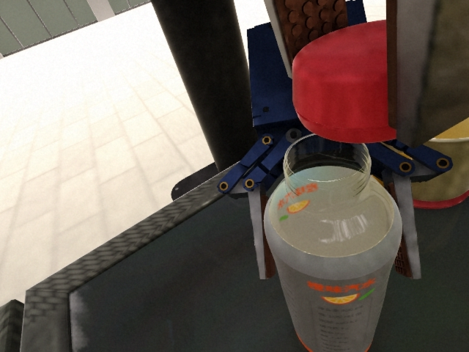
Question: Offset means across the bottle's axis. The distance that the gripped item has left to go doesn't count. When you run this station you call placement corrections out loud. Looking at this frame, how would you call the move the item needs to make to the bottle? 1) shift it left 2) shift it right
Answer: 1

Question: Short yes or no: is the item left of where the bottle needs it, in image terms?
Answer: No

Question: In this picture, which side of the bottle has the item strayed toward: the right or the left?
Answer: It has strayed toward the right.

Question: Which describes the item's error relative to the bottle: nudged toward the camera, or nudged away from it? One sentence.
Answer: It's nudged toward the camera.

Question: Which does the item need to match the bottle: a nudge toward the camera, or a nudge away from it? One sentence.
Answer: It needs a nudge away from the camera.

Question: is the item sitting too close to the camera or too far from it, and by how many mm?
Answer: too close to the camera, 3.3 mm
